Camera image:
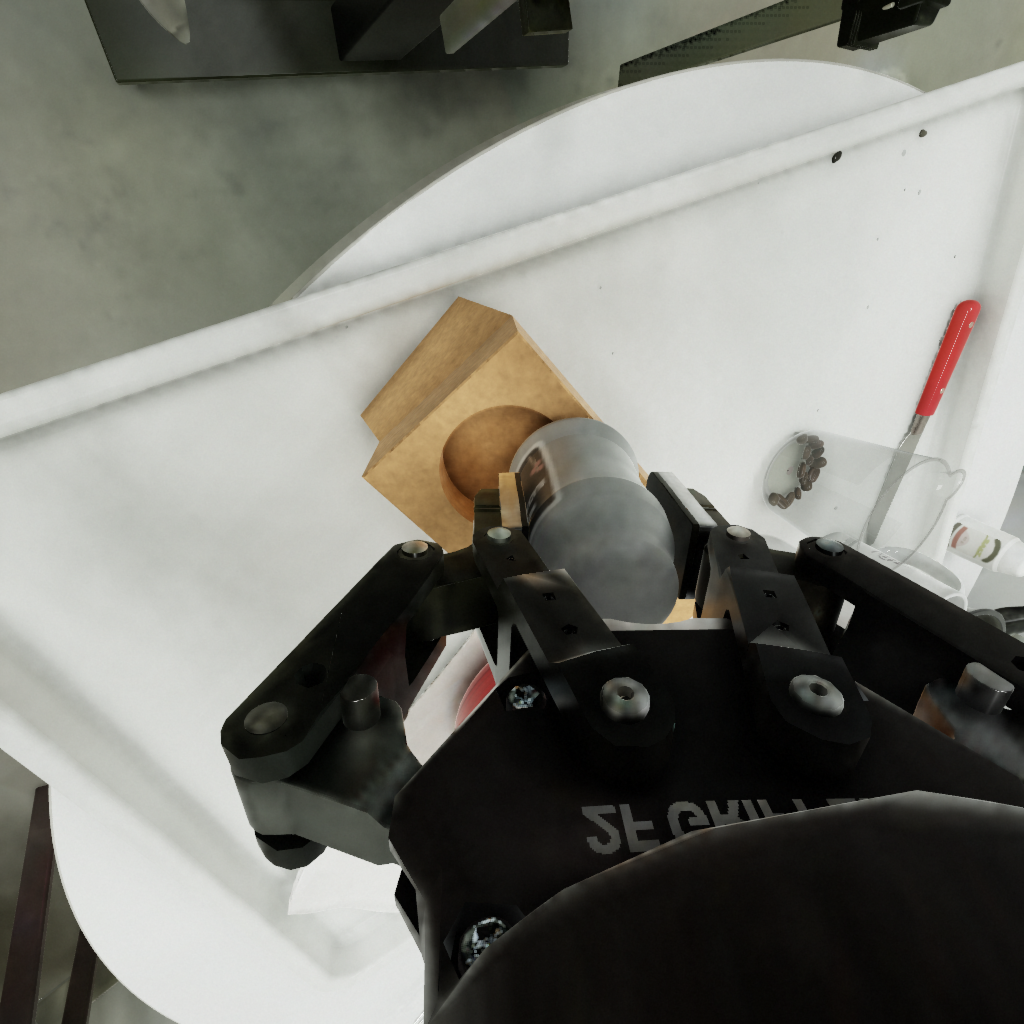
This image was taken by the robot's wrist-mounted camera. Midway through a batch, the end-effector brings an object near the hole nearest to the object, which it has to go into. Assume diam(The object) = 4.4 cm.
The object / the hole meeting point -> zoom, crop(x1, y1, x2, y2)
crop(330, 200, 830, 700)
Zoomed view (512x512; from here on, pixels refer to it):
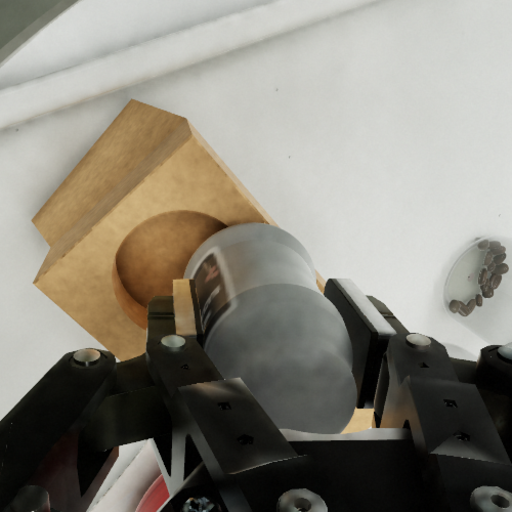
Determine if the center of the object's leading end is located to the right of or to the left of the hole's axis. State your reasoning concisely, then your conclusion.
Leading end at (248, 286), hole at (181, 278)
Gap along the axis ≈ 4.4 mm
Pushed straight in, it lands at (246, 281)
Its miss has a component of 62.6 px to the right
Scale that way ≈ 2.98 px/mm
Offset = 62.6 / 2.98 = 21.0 mm
Answer: Right
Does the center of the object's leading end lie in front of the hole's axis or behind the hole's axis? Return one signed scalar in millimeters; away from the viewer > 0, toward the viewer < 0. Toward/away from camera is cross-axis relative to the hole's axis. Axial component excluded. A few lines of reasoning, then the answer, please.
Leading end at (248, 286), hole at (181, 278)
Gap along the axis ≈ 4.4 mm
Pushed straight in, it lands at (246, 281)
Its miss has a component of 17.7 px away from the viewer
Scale that way ≈ 2.73 px/mm
Offset = 17.7 / 2.73 = 6.5 mm
Answer: 6.5
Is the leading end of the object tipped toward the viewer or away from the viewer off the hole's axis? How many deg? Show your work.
Leading end at (248, 286)
50 mm back along its center line: (279, 364)
If it were straight, that would be at (276, 365)
The difference has a component of 0.7 px toward the viewer
At about 3.35 px/mm, that's 0.7 / 3.35 = 0.2 mm
Its back end leans asin(0.2 / 50) = 0° that way
Answer: 0°
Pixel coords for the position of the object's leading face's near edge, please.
(235, 223)
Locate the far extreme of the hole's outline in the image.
(196, 337)
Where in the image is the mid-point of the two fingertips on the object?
(257, 309)
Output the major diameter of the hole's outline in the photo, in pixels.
139 px
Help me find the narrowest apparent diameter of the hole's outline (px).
128 px
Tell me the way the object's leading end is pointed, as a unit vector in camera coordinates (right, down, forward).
[-0.06, -0.44, 0.89]
